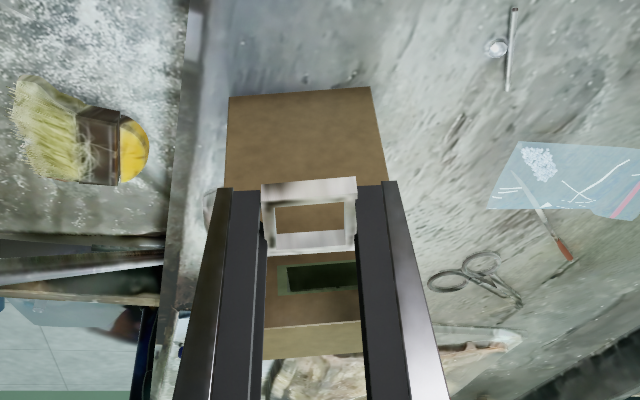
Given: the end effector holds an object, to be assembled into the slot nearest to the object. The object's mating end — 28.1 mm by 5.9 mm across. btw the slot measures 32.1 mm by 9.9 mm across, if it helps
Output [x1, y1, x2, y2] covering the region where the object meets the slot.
[210, 130, 430, 350]
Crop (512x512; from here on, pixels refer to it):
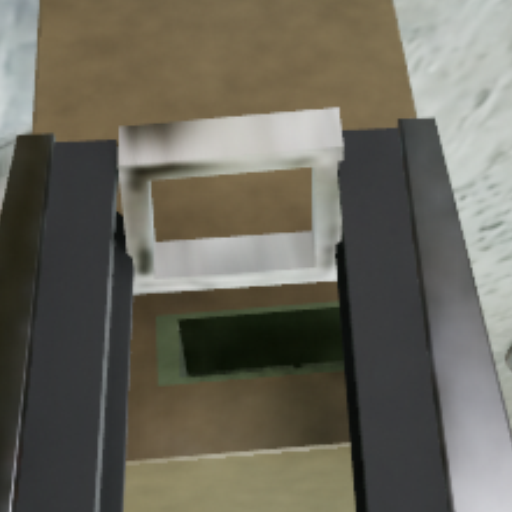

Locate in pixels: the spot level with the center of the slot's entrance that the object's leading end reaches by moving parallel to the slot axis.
(241, 345)

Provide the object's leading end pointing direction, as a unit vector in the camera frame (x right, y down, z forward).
[0.05, 0.62, 0.78]

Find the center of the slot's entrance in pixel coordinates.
(286, 339)

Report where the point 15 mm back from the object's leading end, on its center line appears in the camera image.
(226, 203)

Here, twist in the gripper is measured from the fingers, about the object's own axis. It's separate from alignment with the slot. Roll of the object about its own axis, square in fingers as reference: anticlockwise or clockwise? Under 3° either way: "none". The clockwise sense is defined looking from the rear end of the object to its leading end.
none

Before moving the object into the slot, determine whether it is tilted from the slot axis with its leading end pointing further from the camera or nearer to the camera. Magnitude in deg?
0°

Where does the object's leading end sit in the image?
(234, 268)

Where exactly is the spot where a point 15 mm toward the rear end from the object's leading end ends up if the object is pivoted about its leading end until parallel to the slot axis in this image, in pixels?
(228, 203)

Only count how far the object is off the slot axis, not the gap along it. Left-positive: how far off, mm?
7 mm

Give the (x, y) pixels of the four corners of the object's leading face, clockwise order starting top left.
(132, 258), (335, 243), (339, 280), (131, 294)
